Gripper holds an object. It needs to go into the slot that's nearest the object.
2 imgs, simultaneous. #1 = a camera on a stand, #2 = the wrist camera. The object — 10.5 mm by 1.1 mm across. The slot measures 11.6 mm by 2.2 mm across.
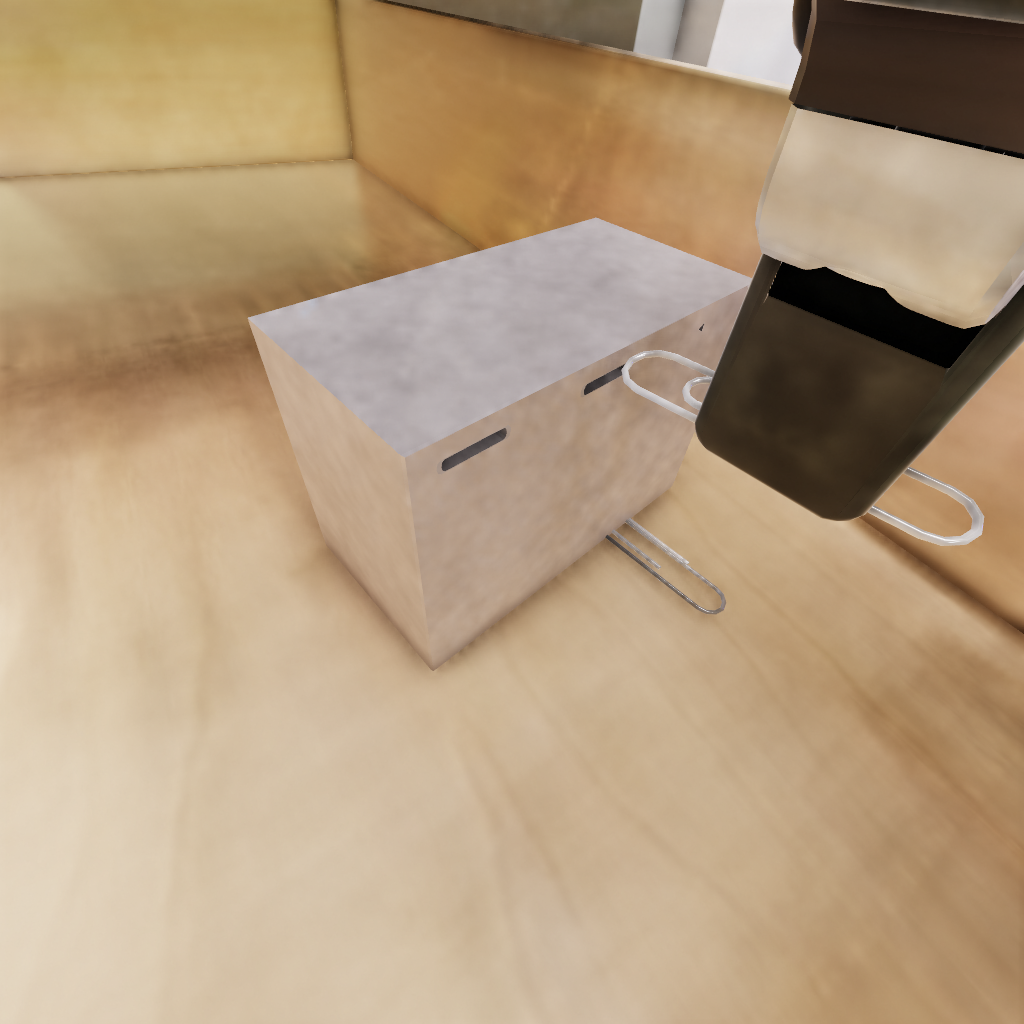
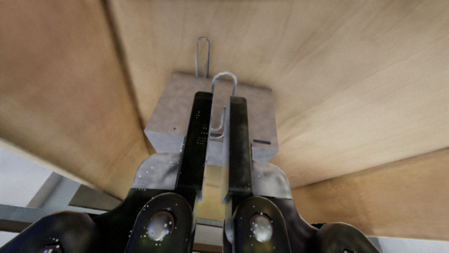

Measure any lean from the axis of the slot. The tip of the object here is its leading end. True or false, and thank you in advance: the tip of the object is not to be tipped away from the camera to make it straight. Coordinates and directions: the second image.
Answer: True

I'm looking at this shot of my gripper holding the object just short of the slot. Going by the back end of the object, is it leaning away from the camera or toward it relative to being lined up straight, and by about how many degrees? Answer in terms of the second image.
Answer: Toward the camera, 2°

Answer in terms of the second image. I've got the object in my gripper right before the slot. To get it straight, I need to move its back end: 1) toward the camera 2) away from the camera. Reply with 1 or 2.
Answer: 2

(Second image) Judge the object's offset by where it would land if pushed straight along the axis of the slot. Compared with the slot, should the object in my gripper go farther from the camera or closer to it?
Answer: It should go farther from the camera.

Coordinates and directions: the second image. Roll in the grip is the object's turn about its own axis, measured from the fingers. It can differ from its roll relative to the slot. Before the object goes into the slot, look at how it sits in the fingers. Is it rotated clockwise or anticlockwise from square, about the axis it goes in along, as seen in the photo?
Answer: It's rotated anticlockwise from square.

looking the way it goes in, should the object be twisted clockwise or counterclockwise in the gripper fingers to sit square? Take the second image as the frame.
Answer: clockwise

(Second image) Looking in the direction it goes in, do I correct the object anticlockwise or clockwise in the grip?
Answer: clockwise

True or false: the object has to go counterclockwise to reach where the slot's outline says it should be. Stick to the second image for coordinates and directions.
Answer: False.

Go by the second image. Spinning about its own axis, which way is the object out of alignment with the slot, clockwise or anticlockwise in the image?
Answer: It's out anticlockwise.

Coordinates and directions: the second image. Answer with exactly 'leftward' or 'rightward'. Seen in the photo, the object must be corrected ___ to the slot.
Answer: rightward

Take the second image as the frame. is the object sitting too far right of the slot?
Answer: no

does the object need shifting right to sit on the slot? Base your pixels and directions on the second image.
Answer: yes
